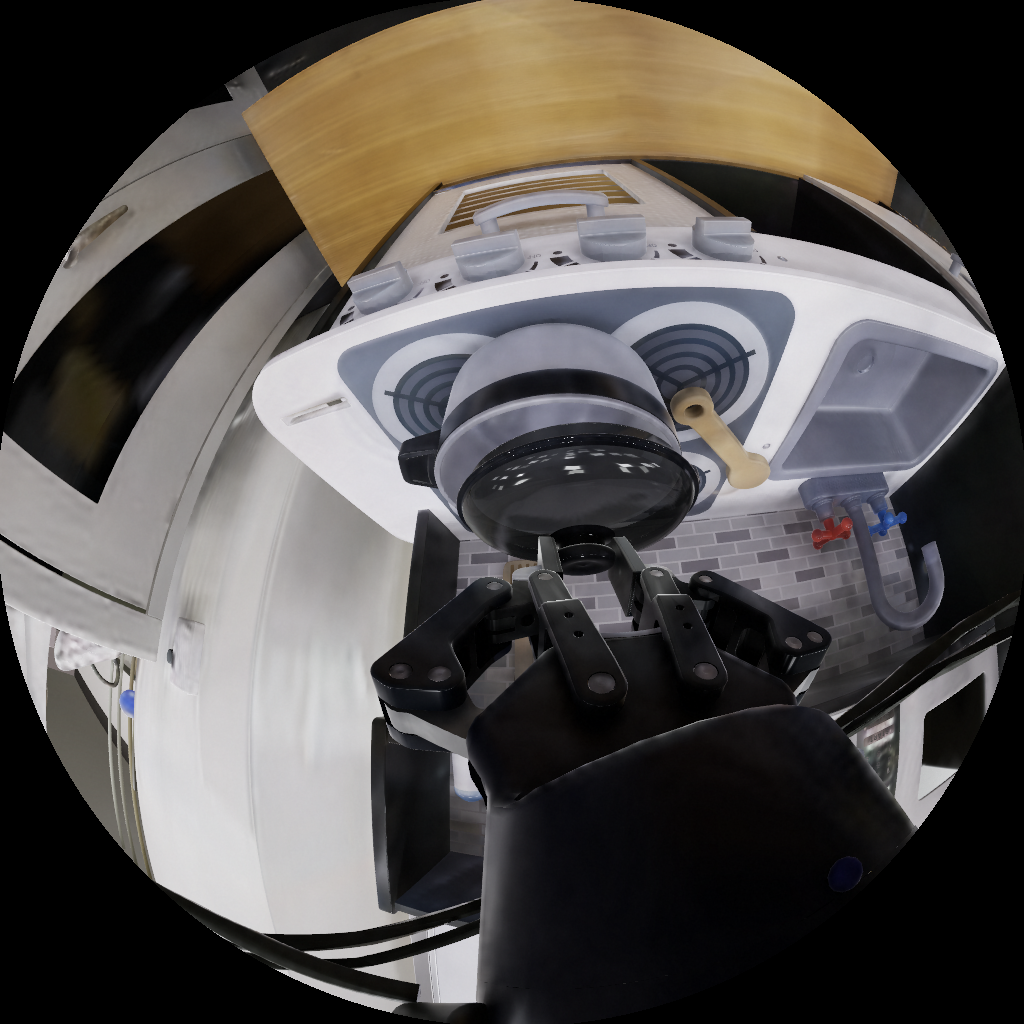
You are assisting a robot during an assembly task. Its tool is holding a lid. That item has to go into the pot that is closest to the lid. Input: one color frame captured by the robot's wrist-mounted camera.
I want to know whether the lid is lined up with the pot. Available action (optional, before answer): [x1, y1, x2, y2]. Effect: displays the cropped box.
[370, 280, 800, 710]
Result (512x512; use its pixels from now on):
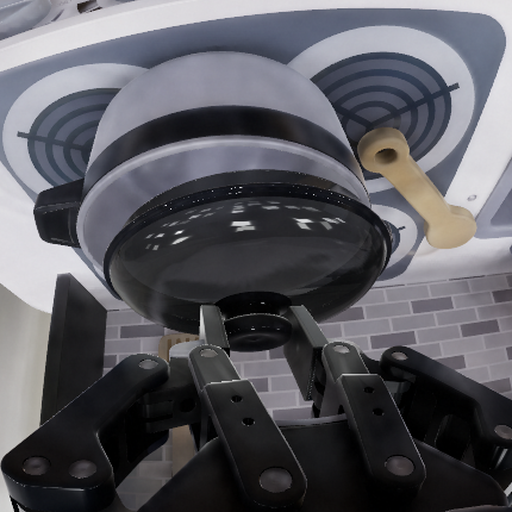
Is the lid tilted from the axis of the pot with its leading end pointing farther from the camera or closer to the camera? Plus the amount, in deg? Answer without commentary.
0 deg
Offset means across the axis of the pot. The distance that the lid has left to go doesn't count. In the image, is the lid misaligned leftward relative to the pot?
No
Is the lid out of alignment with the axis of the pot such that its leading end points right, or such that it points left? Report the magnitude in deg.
0 deg
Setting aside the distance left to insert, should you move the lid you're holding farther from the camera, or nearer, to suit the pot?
Nearer
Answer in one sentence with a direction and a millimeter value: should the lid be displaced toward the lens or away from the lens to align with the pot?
It should be displaced 4 mm toward the lens.
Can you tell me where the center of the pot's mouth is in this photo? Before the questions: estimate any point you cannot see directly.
[225, 245]
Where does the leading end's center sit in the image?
[247, 254]
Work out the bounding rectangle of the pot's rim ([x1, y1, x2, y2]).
[84, 147, 364, 300]
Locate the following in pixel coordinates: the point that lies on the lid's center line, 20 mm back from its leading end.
[251, 297]
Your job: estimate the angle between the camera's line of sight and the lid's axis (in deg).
61
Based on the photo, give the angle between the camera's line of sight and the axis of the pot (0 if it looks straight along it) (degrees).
60
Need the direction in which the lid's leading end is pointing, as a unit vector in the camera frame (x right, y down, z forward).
[0.01, -0.89, 0.45]
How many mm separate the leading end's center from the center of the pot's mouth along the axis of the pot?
3 mm
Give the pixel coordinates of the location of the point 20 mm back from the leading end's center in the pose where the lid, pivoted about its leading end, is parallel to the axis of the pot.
[250, 297]
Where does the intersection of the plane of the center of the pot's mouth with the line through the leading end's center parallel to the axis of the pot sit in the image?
[246, 248]
